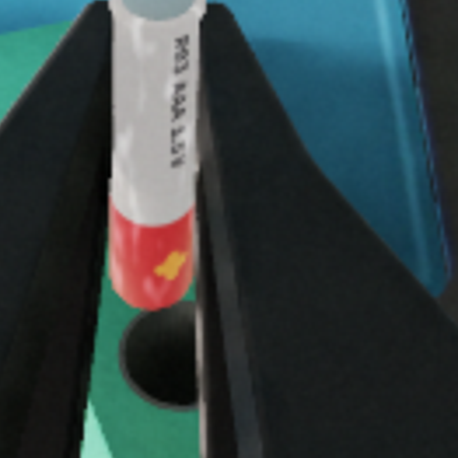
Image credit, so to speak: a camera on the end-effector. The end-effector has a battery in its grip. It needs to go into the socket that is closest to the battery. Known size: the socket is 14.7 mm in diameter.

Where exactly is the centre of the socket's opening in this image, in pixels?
(181, 352)

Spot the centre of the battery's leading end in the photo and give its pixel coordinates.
(151, 278)

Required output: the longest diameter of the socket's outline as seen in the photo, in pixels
115 px

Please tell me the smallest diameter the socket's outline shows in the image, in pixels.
100 px

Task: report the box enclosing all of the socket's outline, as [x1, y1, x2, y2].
[124, 304, 239, 405]

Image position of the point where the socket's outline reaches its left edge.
(124, 350)

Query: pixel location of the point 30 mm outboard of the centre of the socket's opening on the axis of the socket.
(190, 144)

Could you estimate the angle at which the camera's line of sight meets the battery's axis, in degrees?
37°

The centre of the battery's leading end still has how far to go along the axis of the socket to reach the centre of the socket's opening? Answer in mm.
10.6 mm

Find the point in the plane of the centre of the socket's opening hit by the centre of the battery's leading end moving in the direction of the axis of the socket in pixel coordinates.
(149, 349)

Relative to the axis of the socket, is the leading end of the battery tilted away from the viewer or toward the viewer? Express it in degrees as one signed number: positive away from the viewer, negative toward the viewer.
+11

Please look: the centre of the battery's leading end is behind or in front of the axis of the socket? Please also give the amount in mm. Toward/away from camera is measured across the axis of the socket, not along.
Behind, 0.3 mm

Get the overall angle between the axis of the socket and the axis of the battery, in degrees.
11°
